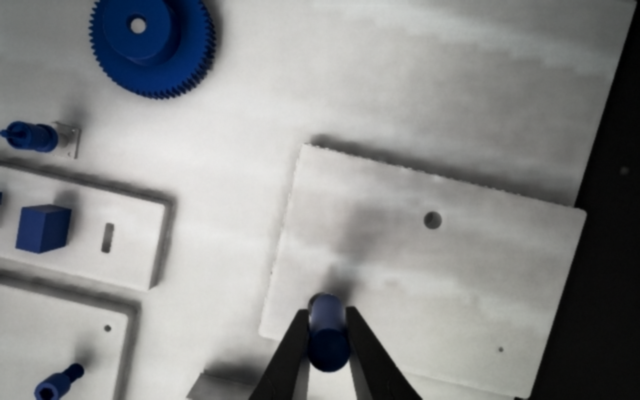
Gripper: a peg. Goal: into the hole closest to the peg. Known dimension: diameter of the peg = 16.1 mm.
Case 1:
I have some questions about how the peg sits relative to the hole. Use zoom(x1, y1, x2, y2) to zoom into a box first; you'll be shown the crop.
zoom(270, 240, 430, 400)
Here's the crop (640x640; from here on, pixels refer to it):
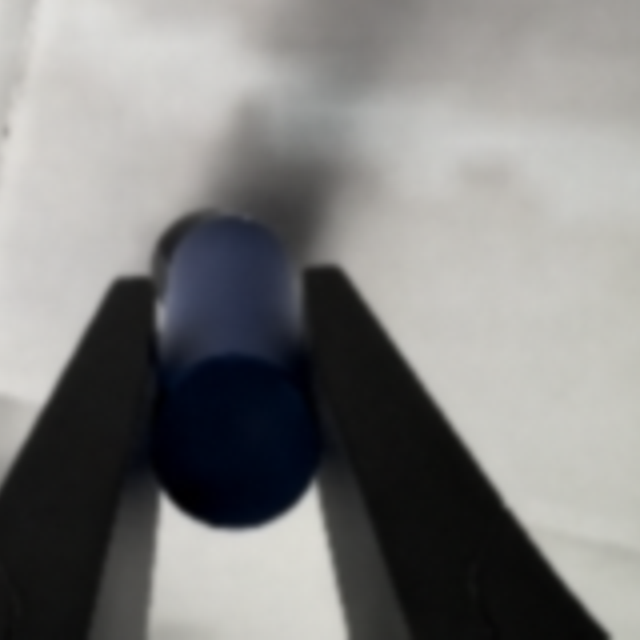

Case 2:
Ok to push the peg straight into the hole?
No. Tilt the peg's rear end 7° further from the camera, pivoting on its leading end. Shift the peg 0.2 cm to the left. Then push it straight in.
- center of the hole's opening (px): x=215, y=270
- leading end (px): x=230, y=277
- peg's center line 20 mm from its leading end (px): x=232, y=331
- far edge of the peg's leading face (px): x=230, y=339
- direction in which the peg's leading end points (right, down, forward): [0.02, 0.03, 1.00]
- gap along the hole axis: 0.2 cm
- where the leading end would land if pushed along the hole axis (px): x=230, y=269
